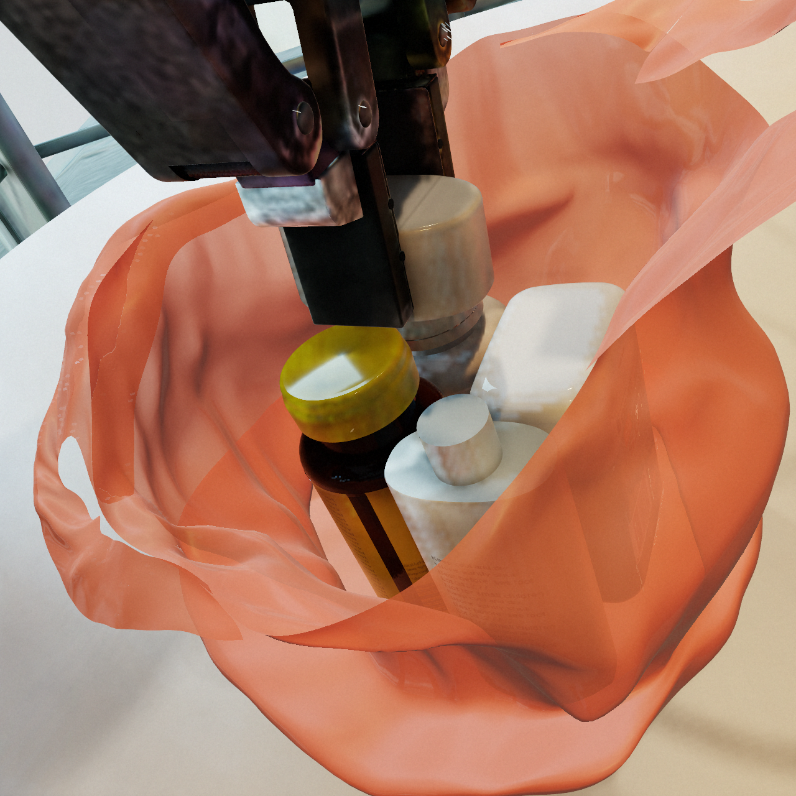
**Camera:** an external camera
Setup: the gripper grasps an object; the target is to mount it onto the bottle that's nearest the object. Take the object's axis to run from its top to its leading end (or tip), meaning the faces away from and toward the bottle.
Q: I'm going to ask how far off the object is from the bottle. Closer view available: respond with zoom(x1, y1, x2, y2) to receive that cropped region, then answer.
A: zoom(220, 220, 530, 530)
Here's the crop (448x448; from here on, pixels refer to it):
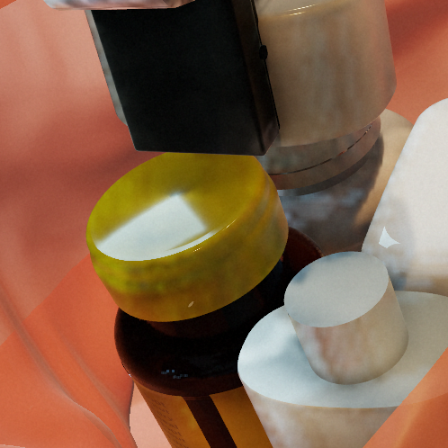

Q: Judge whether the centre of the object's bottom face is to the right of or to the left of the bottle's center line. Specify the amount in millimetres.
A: Left, 1.2 mm

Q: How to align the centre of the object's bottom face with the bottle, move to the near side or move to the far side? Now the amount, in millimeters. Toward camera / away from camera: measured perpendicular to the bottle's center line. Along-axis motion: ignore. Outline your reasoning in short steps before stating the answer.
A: Leading end at [252, 94], bottle at [335, 288]
Gap along the axis ≈ 34.3 mm
Pushed straight on, it lands at [315, 256]
Its miss has a component of 36.7 px to the far side
Scale that way ≈ 3.71 px/mm
Offset = 36.7 / 3.71 = 9.9 mm
Answer: Near side, 9.9 mm

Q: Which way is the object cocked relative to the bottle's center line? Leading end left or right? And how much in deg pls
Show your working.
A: Leading end at [252, 94]
10 mm back along its center line: [238, 37]
If it were straight, that would be at [230, 40]
The difference has a component of 8.3 px right
At about 6.68 px/mm, that's 8.3 / 6.68 = 1.2 mm
Its top leans asin(1.2 / 10) = 7° that way, so its leading end points left
Answer: Left, 7°
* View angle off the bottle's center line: 50°
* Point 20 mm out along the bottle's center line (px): [300, 196]
